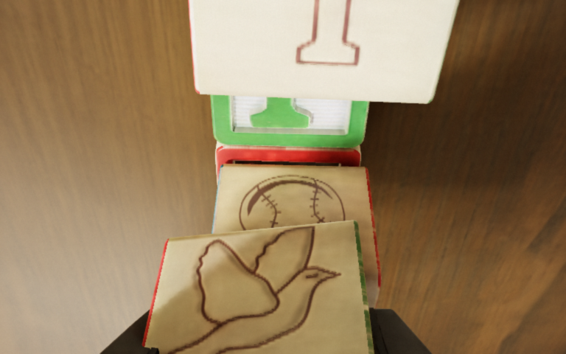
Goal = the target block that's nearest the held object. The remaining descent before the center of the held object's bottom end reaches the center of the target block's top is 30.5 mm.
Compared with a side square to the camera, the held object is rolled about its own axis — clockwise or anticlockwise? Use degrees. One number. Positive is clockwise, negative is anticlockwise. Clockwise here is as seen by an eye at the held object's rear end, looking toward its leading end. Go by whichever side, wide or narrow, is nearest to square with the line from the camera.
-10
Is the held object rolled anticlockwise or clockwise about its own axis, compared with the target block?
anticlockwise
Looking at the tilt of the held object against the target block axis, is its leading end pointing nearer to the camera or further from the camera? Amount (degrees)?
further, 5 deg
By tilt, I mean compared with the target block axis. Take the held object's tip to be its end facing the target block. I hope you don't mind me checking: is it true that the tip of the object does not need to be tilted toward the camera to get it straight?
No
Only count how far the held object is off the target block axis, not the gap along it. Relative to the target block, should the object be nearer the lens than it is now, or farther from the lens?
Nearer
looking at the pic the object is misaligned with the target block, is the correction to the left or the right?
to the right
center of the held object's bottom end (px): (274, 285)
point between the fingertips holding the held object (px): (271, 335)
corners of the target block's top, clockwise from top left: (202, 9), (384, 14), (363, 150), (212, 146)
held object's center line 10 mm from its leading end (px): (273, 334)
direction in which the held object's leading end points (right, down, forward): [0.01, -0.63, 0.77]
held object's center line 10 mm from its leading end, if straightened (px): (273, 337)
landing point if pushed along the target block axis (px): (278, 163)
